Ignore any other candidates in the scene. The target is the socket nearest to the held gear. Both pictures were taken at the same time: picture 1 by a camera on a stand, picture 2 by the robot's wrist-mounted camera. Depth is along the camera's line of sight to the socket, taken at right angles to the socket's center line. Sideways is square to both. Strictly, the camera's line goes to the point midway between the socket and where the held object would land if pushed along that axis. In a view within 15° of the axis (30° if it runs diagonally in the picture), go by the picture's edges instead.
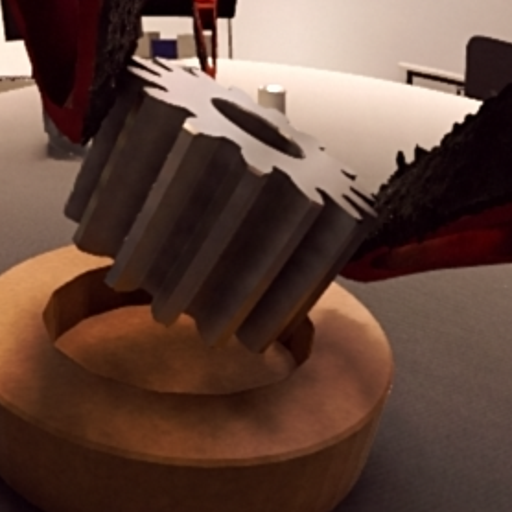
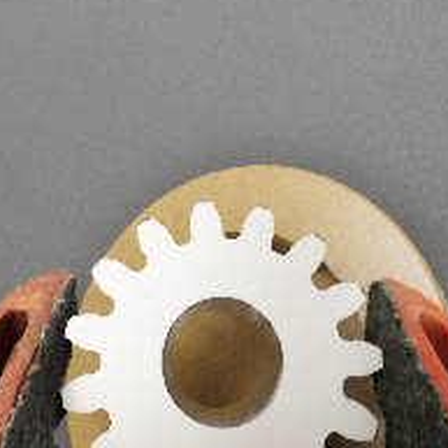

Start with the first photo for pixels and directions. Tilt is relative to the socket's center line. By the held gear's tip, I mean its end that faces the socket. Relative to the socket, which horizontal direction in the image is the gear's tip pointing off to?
Left

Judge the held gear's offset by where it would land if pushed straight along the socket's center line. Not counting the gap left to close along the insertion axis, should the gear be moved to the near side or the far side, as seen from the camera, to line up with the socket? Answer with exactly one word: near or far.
far

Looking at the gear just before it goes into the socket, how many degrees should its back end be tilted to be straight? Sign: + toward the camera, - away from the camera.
-7°
